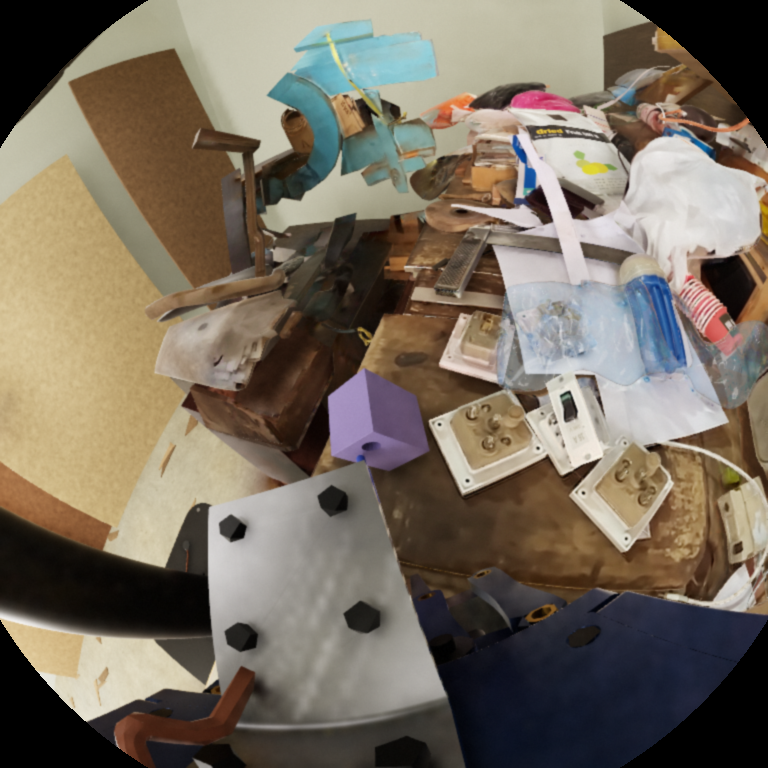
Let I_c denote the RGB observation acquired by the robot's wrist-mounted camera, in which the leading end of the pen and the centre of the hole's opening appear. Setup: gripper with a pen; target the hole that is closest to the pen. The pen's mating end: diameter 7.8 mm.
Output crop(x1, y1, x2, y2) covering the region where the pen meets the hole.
crop(310, 400, 410, 500)
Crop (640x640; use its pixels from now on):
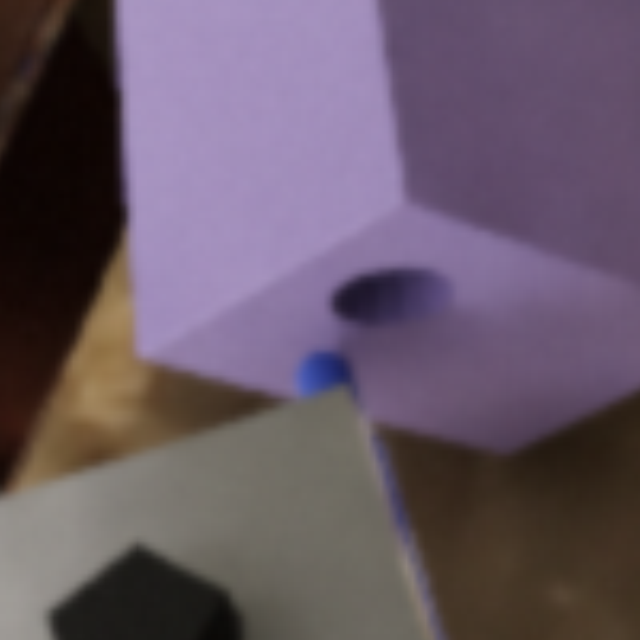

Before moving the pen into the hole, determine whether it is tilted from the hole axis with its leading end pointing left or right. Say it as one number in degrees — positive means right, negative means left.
-7

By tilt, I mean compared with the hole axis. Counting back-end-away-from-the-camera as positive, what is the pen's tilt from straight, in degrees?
-12 degrees

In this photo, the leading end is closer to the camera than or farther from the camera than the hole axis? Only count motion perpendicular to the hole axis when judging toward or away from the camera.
farther

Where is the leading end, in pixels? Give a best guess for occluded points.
(320, 364)

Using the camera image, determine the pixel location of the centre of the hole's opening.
(392, 297)

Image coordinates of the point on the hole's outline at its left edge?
(329, 305)

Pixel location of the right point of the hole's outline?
(456, 289)

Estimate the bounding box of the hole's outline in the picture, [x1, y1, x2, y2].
[329, 267, 455, 325]

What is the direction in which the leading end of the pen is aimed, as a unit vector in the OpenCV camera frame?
[-0.27, -0.62, 0.74]

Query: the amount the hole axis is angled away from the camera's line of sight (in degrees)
64

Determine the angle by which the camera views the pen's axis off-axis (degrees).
54

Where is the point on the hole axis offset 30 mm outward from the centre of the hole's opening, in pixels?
(433, 582)

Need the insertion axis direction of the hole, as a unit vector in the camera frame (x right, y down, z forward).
[-0.14, -0.79, 0.60]

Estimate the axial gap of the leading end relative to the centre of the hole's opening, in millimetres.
1.8
